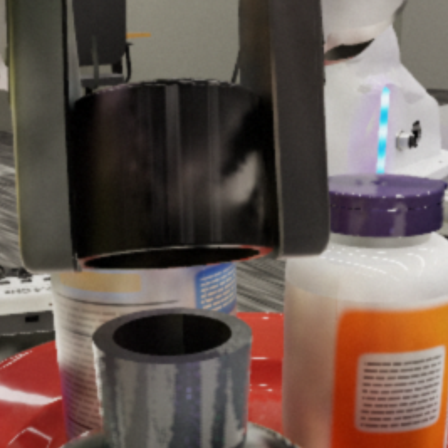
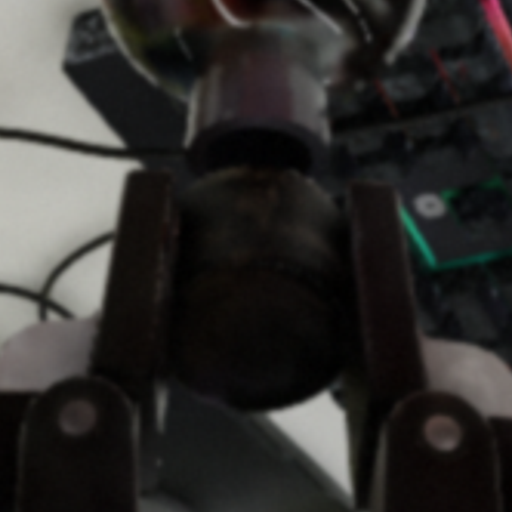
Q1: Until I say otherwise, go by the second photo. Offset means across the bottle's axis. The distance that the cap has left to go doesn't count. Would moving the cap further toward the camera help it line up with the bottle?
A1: Yes
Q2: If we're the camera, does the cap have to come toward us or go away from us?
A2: toward us
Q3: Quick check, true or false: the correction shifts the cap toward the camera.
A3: True
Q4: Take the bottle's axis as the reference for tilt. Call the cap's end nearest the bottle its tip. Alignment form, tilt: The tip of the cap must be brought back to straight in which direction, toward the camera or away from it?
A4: The tip must be brought back 21° toward the camera.
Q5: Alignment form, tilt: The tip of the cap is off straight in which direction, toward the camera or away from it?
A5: The tip is off straight by 21° away from the camera.
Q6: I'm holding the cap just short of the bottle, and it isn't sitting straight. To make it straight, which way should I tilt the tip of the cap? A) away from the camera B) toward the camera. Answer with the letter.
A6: B
